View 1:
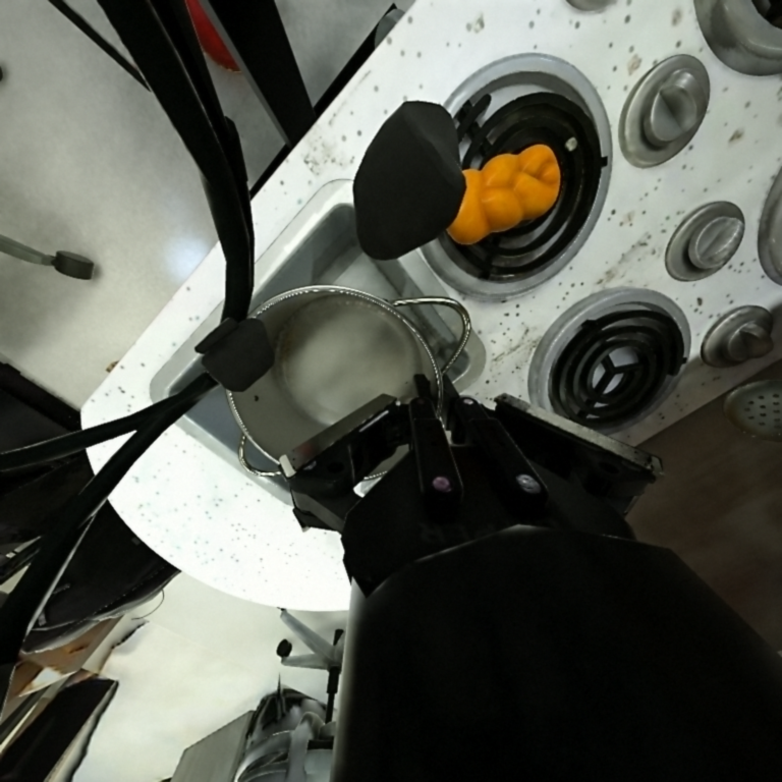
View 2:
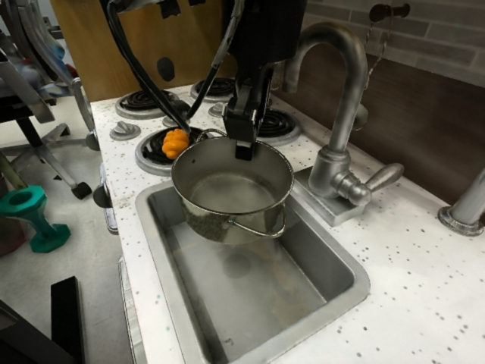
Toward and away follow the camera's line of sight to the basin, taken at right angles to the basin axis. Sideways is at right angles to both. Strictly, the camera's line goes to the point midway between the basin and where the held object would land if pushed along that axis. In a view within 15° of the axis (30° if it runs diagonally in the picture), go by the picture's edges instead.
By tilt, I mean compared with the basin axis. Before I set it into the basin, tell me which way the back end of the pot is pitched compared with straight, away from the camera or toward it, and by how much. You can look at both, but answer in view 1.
Away from the camera by 4.4°

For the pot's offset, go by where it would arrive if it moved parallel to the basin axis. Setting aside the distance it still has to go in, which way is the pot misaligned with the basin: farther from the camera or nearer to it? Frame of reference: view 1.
Nearer

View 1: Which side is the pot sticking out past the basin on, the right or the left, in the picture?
right

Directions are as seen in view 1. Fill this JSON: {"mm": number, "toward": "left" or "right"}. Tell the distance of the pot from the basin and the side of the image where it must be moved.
{"mm": 16.9, "toward": "left"}

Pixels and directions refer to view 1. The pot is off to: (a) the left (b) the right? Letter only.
b
